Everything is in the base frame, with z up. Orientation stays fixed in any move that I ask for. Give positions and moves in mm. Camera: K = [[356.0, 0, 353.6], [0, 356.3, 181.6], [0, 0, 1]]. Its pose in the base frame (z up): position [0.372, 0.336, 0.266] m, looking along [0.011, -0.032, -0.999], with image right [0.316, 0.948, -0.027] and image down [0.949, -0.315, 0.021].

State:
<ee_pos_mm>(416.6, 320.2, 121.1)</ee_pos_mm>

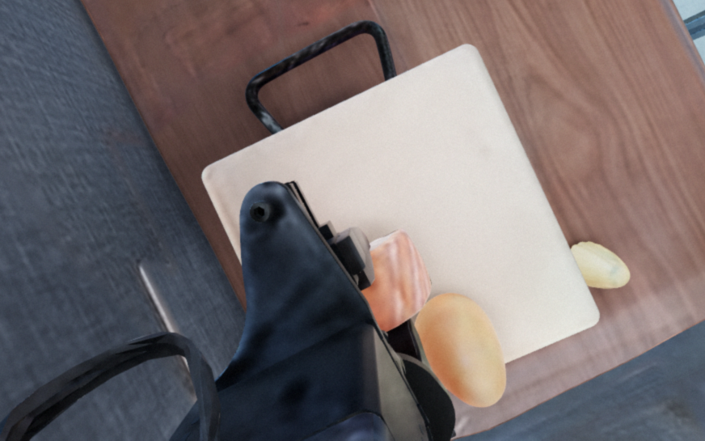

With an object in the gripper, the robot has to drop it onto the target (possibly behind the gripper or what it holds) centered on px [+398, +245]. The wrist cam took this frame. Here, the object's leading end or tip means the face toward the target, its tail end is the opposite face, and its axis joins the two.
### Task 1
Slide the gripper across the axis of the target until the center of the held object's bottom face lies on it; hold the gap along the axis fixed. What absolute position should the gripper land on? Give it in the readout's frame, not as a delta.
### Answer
(409.2, 337.7, 121.1)
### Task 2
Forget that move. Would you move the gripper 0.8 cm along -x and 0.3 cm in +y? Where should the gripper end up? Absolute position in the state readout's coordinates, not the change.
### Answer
(408.6, 323.2, 121.1)
